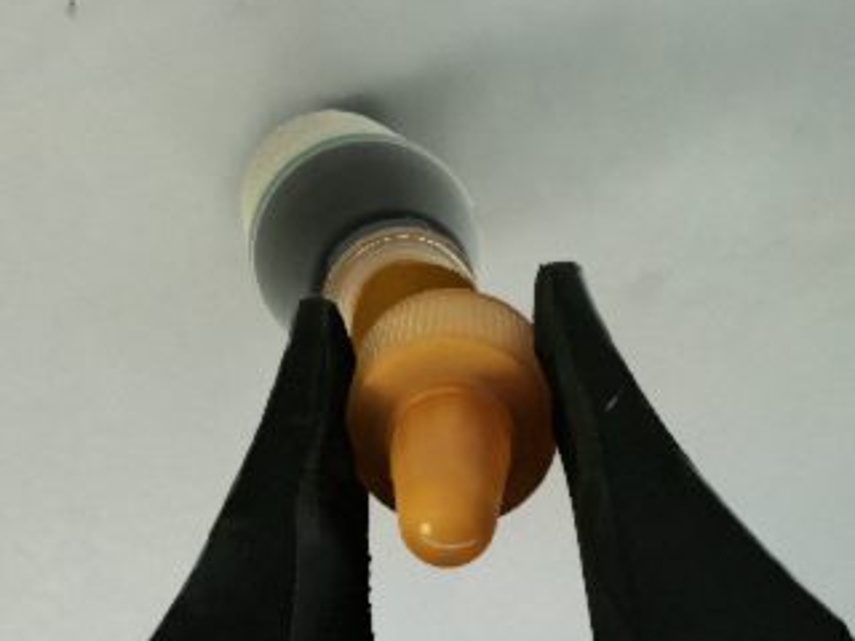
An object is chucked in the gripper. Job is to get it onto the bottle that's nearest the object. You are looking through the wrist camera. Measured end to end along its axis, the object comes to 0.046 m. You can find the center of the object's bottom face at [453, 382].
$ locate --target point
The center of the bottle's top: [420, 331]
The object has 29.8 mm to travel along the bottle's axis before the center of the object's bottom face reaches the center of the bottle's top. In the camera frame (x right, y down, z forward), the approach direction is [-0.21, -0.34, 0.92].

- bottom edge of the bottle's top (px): [420, 397]
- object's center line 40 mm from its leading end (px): [447, 514]
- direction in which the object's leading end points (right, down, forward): [0.02, -0.42, 0.91]
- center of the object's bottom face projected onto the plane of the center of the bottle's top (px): [418, 330]
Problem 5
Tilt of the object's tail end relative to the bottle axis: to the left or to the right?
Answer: left
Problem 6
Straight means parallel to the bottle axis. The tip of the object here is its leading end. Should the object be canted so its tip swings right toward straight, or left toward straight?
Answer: Left
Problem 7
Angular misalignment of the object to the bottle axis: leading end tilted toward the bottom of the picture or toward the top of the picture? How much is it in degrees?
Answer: up, 4.3 deg
